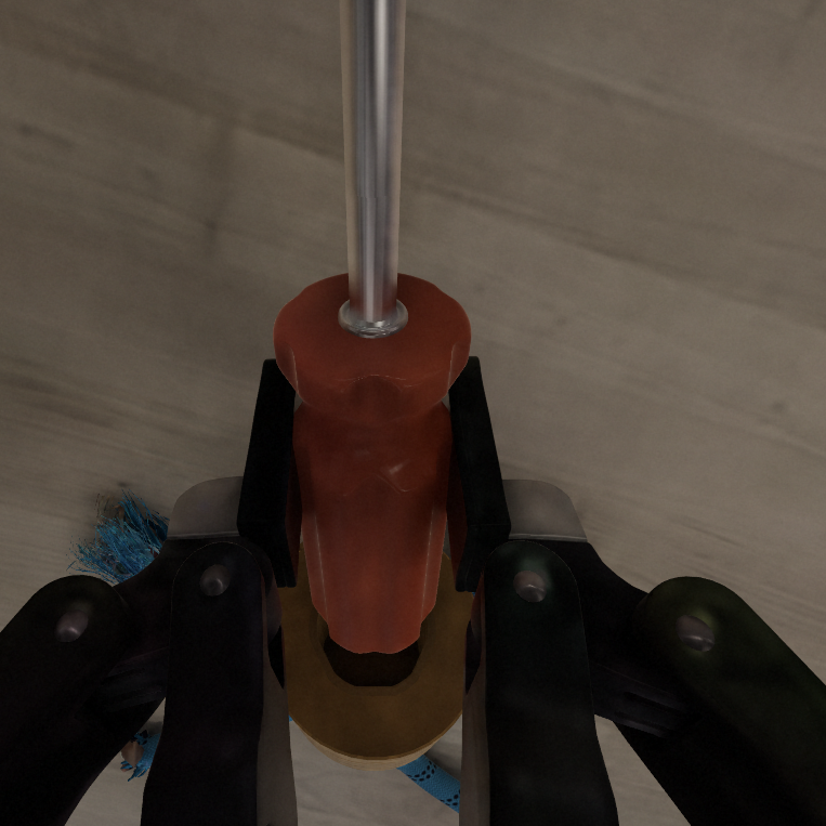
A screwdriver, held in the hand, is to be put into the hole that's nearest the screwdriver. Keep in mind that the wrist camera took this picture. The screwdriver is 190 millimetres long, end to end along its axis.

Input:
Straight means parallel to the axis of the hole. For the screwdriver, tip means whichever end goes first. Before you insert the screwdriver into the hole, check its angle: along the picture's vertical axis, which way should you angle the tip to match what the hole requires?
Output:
Up
